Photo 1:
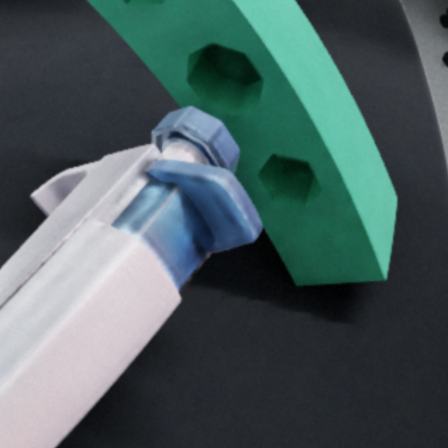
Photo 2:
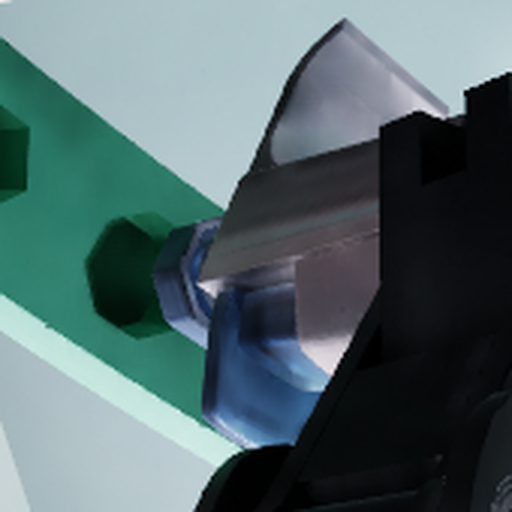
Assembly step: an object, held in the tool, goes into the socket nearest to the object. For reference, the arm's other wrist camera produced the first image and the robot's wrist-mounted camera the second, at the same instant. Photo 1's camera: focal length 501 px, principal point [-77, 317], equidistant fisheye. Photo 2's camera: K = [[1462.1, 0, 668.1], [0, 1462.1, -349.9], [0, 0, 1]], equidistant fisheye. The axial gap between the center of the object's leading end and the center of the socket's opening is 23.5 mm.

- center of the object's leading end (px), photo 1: [203, 140]
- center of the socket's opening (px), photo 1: [224, 80]
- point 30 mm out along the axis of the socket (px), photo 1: [186, 156]
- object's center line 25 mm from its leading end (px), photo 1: [139, 221]
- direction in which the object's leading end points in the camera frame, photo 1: [0.69, -0.73, 0.03]
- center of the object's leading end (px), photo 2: [204, 284]
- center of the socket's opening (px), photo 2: [144, 275]
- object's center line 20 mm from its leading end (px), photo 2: [294, 267]
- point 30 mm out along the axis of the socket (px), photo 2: [238, 284]
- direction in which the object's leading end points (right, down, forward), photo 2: [-0.79, 0.40, 0.46]
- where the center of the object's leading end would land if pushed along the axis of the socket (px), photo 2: [133, 277]
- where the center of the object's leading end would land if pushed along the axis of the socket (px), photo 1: [231, 83]

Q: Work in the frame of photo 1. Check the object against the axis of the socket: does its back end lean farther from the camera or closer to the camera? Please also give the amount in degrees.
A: 9° farther

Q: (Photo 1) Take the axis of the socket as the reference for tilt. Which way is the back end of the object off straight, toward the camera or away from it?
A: Away from the camera, by 9°.

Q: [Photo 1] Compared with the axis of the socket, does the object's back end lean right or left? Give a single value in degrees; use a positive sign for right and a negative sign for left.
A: -9

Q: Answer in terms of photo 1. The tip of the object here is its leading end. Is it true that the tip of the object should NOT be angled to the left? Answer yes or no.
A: no

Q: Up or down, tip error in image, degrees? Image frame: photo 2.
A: Down 9°

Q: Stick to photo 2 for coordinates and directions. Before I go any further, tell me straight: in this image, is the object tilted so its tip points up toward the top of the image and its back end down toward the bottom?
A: No

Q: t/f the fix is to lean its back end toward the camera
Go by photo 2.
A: true
